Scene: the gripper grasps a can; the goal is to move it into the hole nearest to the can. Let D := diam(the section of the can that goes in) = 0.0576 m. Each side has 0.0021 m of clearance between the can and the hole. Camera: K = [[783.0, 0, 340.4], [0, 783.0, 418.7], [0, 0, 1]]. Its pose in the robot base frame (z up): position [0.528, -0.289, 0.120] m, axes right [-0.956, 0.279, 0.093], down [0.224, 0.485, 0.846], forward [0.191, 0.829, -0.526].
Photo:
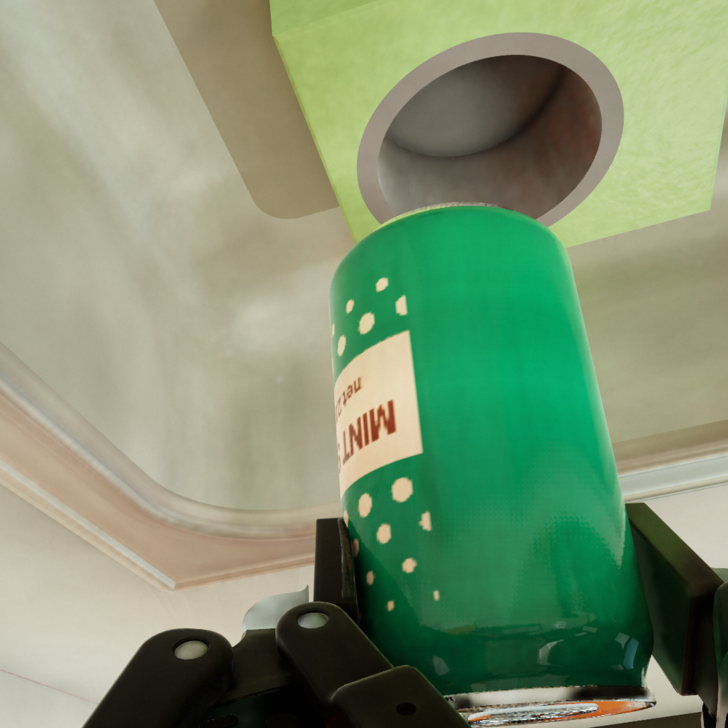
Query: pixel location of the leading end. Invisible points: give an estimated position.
(444, 267)

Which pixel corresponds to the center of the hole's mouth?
(488, 157)

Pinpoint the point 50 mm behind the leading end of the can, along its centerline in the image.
(471, 456)

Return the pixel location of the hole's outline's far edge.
(503, 232)

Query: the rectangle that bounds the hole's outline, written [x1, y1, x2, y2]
[377, 54, 601, 238]

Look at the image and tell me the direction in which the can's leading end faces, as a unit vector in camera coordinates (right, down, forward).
[-0.06, -0.90, 0.42]

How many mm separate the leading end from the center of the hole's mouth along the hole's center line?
42.5 mm

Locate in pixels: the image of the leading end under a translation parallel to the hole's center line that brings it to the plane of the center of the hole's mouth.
(418, 150)

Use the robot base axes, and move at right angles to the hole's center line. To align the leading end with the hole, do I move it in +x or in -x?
-x

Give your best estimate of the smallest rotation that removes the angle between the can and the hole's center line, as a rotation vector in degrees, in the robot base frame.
[6, -4, 0]

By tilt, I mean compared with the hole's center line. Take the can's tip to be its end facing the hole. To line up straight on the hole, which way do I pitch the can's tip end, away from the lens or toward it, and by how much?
Away from the lens, 6°

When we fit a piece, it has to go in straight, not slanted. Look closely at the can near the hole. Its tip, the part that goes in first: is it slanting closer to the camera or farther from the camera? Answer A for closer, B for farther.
A

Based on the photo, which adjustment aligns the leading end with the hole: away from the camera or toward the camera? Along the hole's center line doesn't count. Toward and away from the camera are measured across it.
away

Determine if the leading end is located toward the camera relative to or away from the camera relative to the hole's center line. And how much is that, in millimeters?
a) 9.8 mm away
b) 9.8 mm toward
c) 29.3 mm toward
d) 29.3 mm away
b

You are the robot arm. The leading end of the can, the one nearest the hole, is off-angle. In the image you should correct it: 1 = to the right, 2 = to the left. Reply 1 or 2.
2

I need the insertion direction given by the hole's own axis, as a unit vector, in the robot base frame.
[0.00, 0.00, -1.00]

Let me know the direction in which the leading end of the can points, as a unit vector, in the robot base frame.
[-0.06, -0.10, -0.99]

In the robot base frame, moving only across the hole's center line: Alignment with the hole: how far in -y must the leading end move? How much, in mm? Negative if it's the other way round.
-9.2
